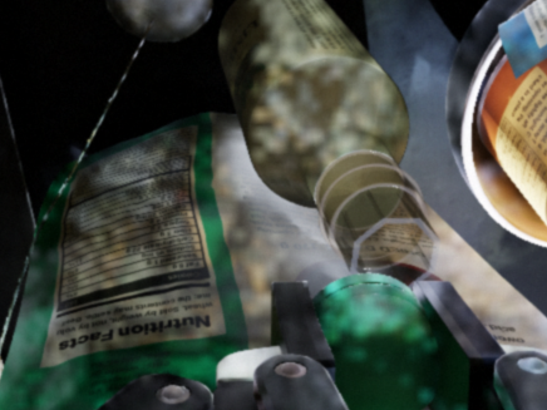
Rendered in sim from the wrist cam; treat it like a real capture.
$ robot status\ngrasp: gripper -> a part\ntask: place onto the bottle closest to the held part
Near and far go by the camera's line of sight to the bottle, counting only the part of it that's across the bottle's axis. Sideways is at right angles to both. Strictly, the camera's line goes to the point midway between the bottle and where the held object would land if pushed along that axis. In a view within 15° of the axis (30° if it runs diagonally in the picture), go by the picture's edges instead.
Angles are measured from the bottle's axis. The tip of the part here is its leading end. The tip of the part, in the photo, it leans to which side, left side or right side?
right
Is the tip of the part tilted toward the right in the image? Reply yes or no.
yes
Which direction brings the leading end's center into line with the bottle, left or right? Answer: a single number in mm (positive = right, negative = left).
12.3
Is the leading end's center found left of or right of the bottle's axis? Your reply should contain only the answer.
left
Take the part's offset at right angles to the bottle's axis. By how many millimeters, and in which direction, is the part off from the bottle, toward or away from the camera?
3.1 mm away from the camera
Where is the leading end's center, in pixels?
(362, 322)
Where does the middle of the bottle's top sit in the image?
(395, 256)
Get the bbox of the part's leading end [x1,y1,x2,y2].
[302, 272, 421, 369]
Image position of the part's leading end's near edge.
(340, 277)
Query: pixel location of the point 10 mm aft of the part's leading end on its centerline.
(371, 354)
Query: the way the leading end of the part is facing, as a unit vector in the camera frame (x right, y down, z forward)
[-0.05, -0.43, 0.90]
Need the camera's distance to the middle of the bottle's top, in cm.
17.9 cm
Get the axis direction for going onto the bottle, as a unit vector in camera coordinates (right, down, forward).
[-0.12, -0.42, 0.90]
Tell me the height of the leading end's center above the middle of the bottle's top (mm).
11.6
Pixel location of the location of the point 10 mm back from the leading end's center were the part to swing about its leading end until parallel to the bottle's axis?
(375, 354)
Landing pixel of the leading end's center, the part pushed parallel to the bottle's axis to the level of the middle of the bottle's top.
(348, 290)
